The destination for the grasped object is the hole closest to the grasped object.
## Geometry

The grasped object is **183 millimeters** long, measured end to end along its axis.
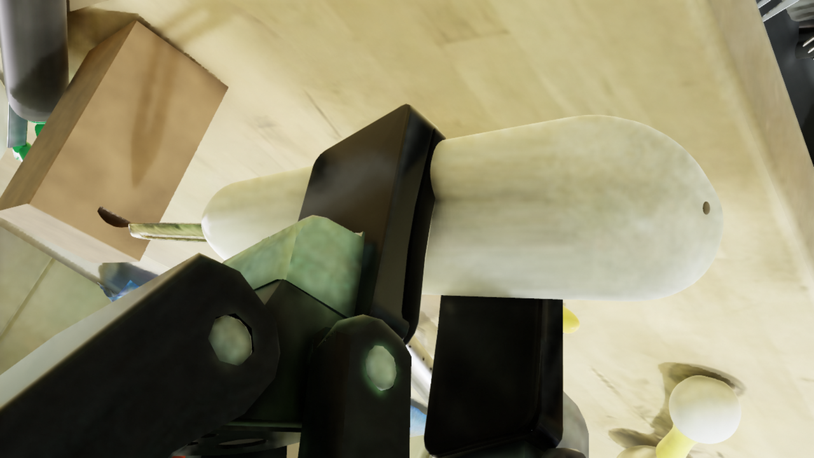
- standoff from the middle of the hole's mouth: 8 mm
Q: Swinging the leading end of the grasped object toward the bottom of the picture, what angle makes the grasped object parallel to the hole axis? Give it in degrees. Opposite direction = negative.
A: 1
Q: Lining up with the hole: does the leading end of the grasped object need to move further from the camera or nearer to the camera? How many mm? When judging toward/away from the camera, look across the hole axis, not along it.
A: nearer, 2 mm
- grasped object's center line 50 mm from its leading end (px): (207, 230)
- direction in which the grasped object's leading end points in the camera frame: [-0.66, 0.03, 0.75]
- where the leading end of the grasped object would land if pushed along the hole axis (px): (123, 236)
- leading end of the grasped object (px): (133, 235)
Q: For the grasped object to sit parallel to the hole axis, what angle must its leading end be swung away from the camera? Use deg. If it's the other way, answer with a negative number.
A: 0
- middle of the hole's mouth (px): (112, 219)
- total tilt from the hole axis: 1 deg
